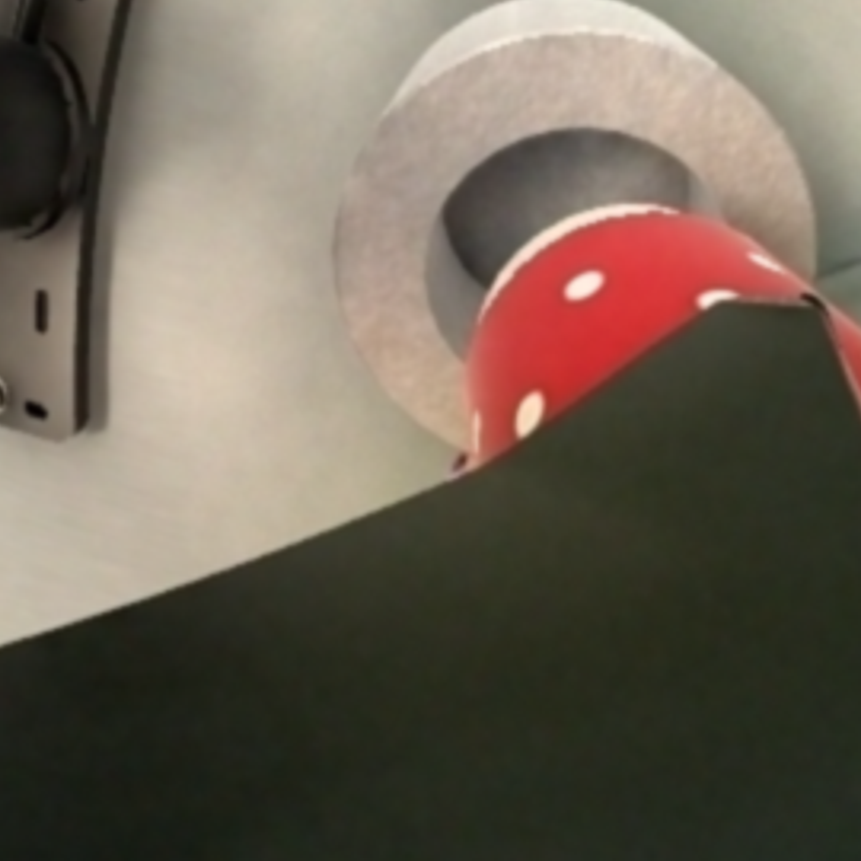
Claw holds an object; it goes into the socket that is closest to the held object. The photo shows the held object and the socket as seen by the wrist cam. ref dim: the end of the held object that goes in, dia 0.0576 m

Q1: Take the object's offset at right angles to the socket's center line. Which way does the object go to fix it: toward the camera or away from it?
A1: Toward the camera, 7.3 mm.
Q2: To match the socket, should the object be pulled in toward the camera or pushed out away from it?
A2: Pulled in
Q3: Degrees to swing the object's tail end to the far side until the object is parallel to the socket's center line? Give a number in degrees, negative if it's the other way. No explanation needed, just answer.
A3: 2.4
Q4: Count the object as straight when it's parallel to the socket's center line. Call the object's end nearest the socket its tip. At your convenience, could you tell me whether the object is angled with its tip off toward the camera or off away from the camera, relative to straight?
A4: Away
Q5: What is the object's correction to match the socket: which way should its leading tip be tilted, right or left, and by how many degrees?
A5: Right, 7.5 degrees
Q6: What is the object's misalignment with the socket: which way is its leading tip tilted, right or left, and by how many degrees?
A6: Left, 7.5 degrees
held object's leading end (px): (621, 344)
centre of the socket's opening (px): (580, 279)
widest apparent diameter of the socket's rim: 308 px
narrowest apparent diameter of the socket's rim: 278 px
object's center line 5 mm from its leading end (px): (629, 357)
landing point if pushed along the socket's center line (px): (612, 307)
